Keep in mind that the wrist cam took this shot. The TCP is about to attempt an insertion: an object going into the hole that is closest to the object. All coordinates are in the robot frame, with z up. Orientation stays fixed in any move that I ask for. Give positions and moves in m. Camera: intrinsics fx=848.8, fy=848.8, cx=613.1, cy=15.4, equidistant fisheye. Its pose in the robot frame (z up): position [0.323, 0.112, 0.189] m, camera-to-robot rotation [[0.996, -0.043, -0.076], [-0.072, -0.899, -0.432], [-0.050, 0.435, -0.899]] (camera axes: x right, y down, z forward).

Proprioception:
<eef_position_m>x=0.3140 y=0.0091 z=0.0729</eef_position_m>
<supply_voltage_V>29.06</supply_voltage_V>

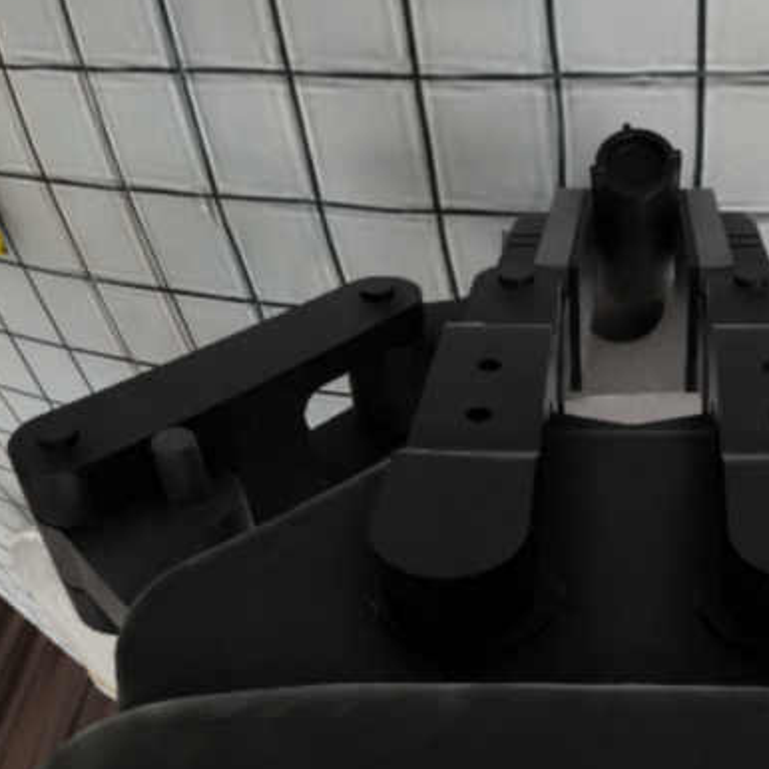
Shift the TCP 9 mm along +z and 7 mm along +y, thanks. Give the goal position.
x=0.3140 y=0.0161 z=0.0819
